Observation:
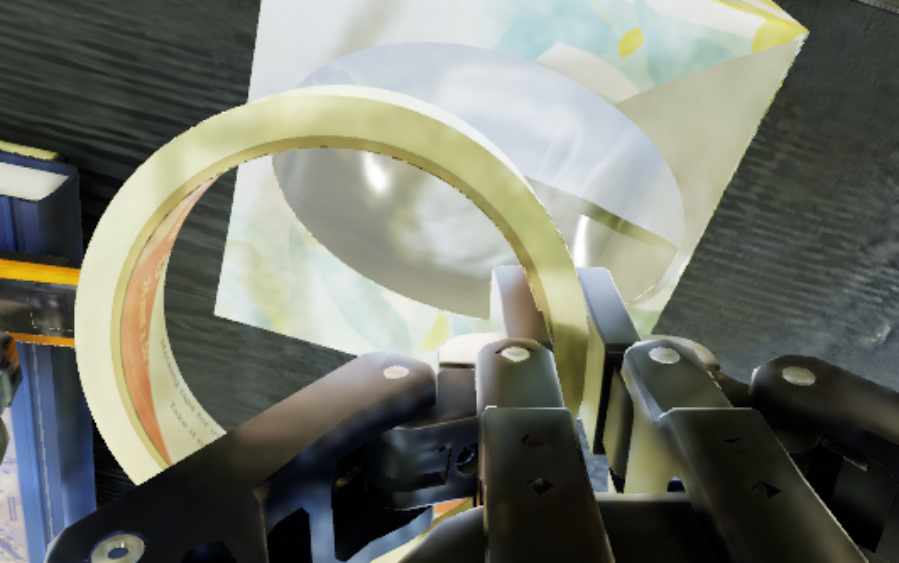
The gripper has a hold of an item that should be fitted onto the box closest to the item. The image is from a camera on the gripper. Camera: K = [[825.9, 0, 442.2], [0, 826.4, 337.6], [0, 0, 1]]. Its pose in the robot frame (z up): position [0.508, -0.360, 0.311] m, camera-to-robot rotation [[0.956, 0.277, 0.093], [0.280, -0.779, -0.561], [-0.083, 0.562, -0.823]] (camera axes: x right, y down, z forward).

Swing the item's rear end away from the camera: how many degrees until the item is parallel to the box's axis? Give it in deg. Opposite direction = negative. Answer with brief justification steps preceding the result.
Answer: Leading end at [346, 317]
20 mm back along its center line: [334, 352]
If it were straight, that would be at [327, 374]
The difference has a component of 21.0 px toward the camera
At about 4.18 px/mm, that's 21.0 / 4.18 = 5.0 mm
Its rear end leans asin(5.0 / 20) = 14° that way, so its leading end points away from the camera
Final answer: 14

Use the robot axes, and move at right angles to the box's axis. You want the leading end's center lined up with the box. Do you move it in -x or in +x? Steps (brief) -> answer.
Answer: Move right ≈ 20.7 mm, along [1.00, 0.06, 0.00]
Move away from the camera ≈ -17.1 mm, along [0.06, -1.00, 0.00]
x: 20.7 × 1.0 + -17.1 × 0.06 = 19.7 mm
Final answer: +x

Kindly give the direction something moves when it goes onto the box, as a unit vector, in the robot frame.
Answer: [0.00, 0.00, -1.00]

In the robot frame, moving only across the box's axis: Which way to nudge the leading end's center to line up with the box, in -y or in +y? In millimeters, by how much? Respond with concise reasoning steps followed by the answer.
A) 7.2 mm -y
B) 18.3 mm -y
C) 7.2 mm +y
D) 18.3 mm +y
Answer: Move right ≈ 20.7 mm, along [1.00, 0.06, 0.00]
Move away from the camera ≈ -17.1 mm, along [0.06, -1.00, 0.00]
y: 20.7 × 0.06 + -17.1 × -1.0 = 18.3 mm
Final answer: D

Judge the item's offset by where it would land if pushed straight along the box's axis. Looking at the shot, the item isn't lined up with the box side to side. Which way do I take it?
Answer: Right

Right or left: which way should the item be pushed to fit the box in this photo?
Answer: It should be pushed to the right.

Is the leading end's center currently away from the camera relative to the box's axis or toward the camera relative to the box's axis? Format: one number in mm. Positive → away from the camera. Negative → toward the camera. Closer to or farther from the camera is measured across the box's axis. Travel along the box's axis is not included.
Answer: 17.1

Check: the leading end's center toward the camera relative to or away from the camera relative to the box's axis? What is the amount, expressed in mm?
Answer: 17.1 mm away

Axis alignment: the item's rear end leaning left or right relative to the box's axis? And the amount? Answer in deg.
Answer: 2° right

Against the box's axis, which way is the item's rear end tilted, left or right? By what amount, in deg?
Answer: 2° right

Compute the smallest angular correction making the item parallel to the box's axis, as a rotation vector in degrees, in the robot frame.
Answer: [15, -1, 0]
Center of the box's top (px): [470, 193]
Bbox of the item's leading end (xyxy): [124, 84, 567, 510]
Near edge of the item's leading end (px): [392, 90]
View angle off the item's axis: 20°
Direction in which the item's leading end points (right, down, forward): [0.00, -0.35, 0.94]
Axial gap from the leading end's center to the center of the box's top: 38.0 mm
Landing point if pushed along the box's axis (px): [373, 234]
